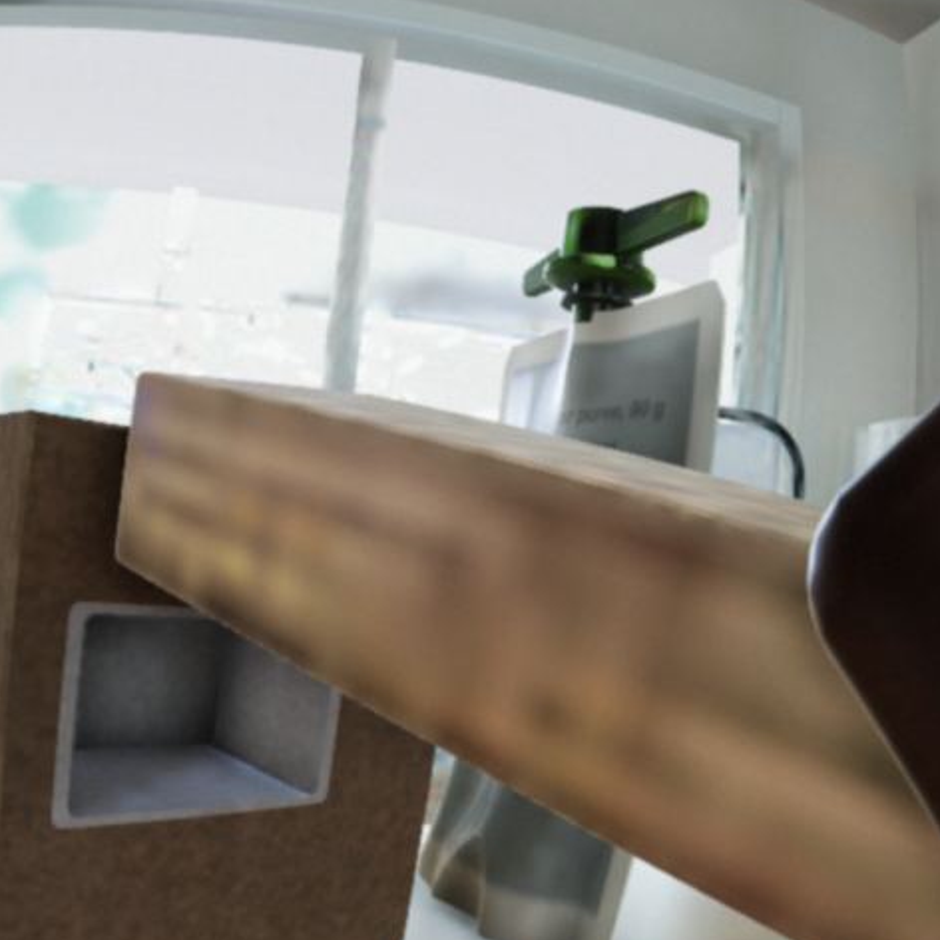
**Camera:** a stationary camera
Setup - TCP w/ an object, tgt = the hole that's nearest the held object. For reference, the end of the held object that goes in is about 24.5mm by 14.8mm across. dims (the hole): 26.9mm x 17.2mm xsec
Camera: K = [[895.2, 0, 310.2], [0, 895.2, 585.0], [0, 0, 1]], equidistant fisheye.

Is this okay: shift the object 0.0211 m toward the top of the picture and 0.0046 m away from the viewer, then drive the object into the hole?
Not yet. That move goes the wrong way. Swing the object's tail end 9° toward the top of the picture and 4° toward the viewer, pivoting on its leading end. Roll it 6° clockwise, as seen from its tail end. Move the object 0.0211 m toward the bottom of the picture and 0.0046 m away from the viewer. Then slide it straight in.
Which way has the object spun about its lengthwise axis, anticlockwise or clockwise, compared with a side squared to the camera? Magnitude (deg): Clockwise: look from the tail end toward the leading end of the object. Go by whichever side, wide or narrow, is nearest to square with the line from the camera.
14° anticlockwise
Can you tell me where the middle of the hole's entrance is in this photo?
(213, 715)
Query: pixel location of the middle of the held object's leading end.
(251, 469)
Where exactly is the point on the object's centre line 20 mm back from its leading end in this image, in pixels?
(427, 531)
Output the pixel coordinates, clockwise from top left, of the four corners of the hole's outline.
(84, 612), (340, 624), (317, 795), (66, 818)
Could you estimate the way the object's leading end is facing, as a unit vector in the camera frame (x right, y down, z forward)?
[-0.63, -0.30, 0.72]
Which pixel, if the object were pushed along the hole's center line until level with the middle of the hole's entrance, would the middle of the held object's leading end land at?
(229, 469)
